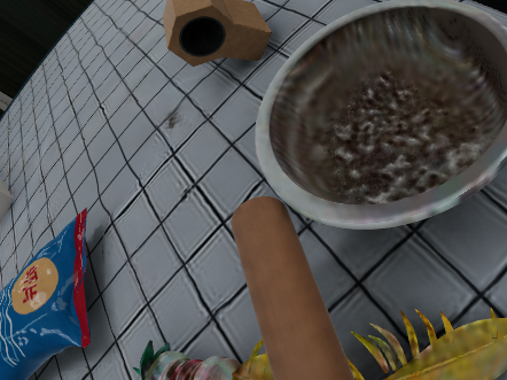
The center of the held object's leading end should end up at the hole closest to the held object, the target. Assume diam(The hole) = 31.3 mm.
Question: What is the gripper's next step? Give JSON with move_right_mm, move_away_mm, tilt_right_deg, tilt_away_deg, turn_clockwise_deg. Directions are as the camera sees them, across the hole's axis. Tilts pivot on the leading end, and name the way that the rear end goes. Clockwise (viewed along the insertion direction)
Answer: {"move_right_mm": 0.4, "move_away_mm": -0.2, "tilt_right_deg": 0, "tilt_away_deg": 7, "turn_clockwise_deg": 0}
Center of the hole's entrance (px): (202, 37)
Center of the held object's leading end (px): (259, 217)
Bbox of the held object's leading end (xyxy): [230, 195, 287, 237]
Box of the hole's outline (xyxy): [181, 18, 223, 54]
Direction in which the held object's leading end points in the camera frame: [-0.28, -0.77, 0.58]
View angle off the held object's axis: 46°
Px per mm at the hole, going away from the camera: 1.1
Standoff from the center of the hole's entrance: 178 mm
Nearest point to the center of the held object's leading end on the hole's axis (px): (259, 217)
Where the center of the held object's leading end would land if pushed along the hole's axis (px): (201, 37)
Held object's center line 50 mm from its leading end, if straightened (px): (290, 314)
